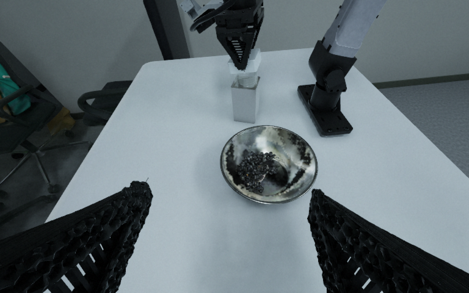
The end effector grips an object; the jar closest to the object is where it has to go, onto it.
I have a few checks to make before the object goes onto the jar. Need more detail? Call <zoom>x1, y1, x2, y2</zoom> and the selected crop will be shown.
<zoom>190, 20, 290, 120</zoom>
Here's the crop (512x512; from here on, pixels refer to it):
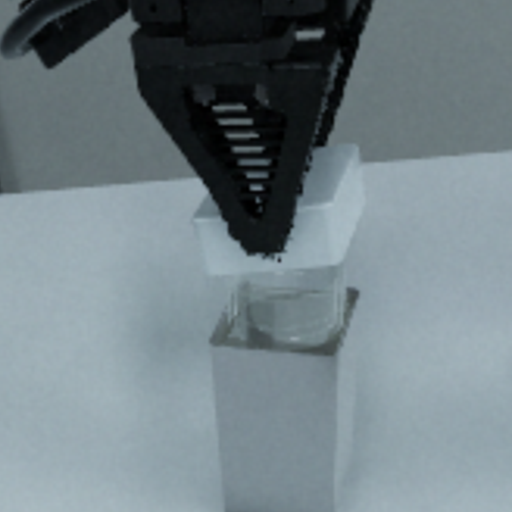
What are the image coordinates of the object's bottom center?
(286, 238)
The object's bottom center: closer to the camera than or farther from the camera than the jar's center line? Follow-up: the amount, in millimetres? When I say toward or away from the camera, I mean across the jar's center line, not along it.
Unclear from this view: probably between 4 mm closer and 8 mm farther. I'd look again from closer, or from another side.
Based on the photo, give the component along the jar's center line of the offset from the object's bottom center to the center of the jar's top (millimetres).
14
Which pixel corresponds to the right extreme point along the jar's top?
(345, 269)
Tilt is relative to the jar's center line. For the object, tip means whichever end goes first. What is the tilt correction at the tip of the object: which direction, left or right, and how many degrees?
Left, 9°
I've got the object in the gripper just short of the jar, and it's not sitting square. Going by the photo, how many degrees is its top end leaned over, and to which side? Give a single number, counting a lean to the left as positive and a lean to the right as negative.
9°
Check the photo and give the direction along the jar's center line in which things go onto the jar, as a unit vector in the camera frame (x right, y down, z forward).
[0.06, 0.64, 0.76]
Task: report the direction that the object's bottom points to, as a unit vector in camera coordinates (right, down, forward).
[0.22, 0.67, 0.71]
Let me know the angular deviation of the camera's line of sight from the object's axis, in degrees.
67
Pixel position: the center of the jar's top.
(285, 272)
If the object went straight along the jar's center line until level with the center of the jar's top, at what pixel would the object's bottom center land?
(286, 268)
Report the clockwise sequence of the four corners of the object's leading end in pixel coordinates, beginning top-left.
(238, 214), (366, 200), (340, 265), (202, 277)
